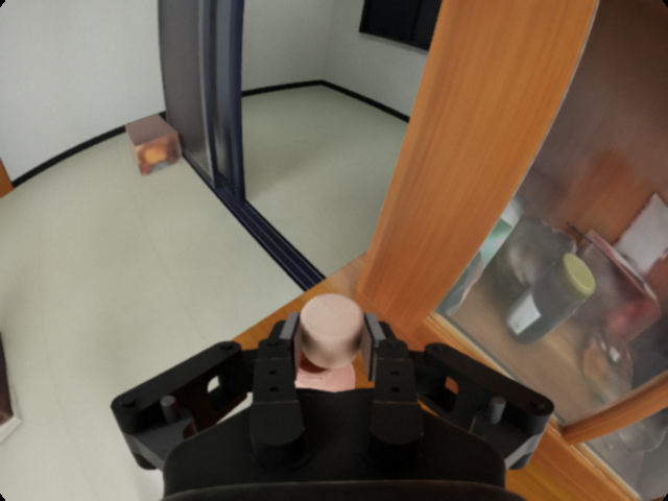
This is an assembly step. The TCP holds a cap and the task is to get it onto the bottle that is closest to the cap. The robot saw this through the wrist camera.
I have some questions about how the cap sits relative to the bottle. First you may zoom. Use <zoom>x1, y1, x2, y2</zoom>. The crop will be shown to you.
<zoom>270, 280, 390, 400</zoom>
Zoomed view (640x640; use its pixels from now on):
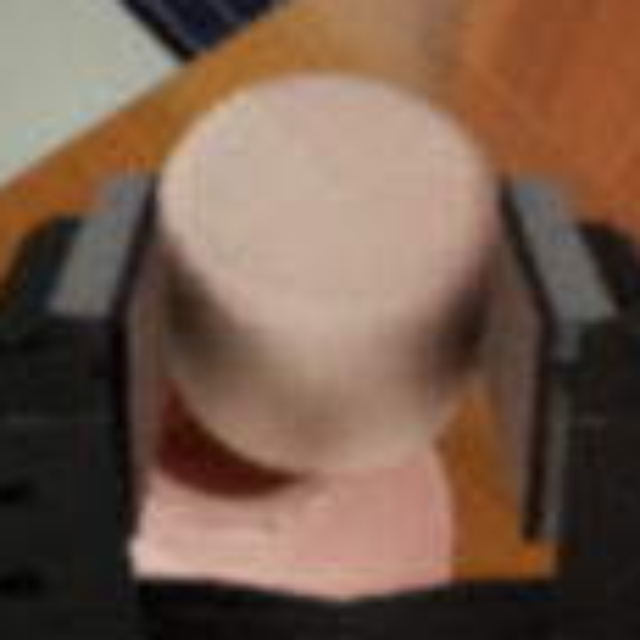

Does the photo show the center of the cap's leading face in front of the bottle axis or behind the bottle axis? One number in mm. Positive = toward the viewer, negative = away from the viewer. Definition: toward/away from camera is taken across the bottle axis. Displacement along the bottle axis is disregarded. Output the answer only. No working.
-4.2

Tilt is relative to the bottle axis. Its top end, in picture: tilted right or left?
left

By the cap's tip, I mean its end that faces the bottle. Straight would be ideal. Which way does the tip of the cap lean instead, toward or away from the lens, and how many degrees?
Toward the lens, 8.2°

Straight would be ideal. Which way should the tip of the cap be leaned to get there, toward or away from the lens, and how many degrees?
Away from the lens, 8.2°

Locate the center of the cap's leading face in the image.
(325, 342)

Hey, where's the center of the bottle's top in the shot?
(235, 390)

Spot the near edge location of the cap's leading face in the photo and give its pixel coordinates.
(287, 472)

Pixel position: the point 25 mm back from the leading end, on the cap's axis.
(329, 201)

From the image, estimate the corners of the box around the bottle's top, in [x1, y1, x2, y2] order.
[105, 275, 364, 512]

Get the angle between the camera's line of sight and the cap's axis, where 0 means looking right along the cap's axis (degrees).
33.4°

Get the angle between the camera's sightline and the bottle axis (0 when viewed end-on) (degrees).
22.0°

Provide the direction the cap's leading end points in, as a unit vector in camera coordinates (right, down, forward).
[-0.03, 0.79, 0.61]

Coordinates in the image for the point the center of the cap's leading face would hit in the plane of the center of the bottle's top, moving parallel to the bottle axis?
(313, 377)

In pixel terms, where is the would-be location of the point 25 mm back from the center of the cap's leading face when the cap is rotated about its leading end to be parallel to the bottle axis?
(359, 239)

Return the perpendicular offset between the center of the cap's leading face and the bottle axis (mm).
9.2 mm
